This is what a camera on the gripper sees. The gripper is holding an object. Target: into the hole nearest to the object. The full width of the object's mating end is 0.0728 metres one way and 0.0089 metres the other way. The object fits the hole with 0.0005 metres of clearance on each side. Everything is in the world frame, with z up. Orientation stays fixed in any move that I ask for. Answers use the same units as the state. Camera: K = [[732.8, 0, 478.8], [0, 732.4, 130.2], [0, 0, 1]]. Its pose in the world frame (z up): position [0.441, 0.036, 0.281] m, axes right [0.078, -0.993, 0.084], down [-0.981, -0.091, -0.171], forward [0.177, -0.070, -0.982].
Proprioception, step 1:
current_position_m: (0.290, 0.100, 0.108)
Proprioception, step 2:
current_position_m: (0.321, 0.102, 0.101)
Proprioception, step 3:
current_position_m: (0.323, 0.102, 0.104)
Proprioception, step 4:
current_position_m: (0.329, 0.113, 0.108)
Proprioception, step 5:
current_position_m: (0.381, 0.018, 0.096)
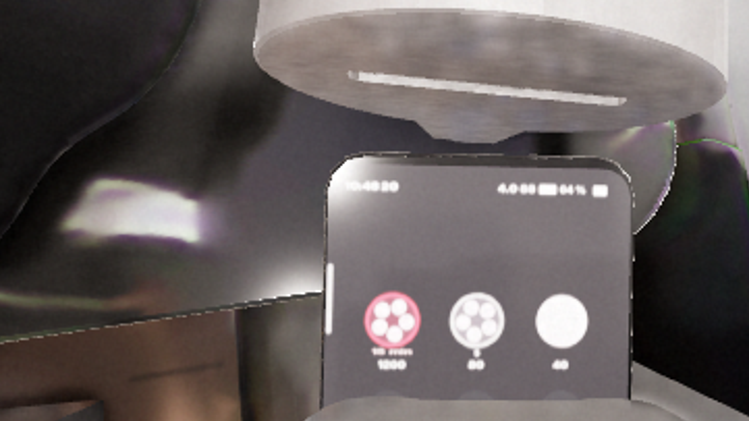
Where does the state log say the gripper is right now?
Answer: (0.381, 0.018, 0.096)

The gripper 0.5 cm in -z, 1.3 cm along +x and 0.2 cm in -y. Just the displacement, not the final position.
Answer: (0.013, -0.002, -0.005)

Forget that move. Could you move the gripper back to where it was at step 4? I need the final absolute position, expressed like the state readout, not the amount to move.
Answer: (0.329, 0.113, 0.108)
